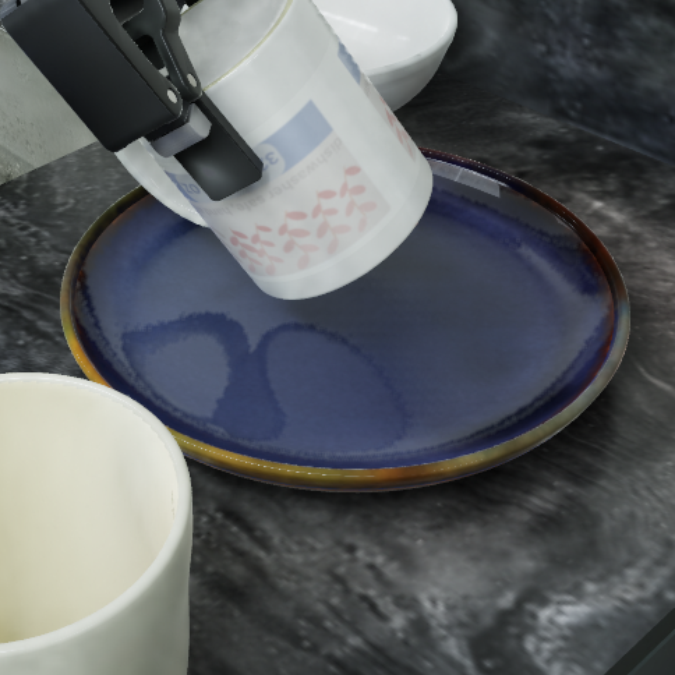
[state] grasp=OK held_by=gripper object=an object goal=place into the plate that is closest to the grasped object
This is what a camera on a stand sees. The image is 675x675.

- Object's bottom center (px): (341, 223)
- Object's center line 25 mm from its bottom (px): (306, 178)
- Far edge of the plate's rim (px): (339, 141)
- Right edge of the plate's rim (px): (617, 284)
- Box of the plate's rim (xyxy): [70, 142, 620, 468]
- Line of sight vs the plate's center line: 54 degrees
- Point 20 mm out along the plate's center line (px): (337, 235)
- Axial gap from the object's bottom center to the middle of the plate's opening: 24.8 mm
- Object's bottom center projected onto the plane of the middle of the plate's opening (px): (340, 275)
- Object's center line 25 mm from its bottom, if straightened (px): (342, 168)
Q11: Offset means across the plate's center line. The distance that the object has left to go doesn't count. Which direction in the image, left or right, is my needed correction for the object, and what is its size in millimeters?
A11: Left, 1.5 mm
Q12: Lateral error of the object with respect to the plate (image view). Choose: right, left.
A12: Right
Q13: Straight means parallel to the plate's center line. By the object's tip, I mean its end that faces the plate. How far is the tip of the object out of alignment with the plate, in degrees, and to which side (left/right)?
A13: 32 degrees, right
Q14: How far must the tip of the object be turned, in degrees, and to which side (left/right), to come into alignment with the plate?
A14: 32 degrees, left
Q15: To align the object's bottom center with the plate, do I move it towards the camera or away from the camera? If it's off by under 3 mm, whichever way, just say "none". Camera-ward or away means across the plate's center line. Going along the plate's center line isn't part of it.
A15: none
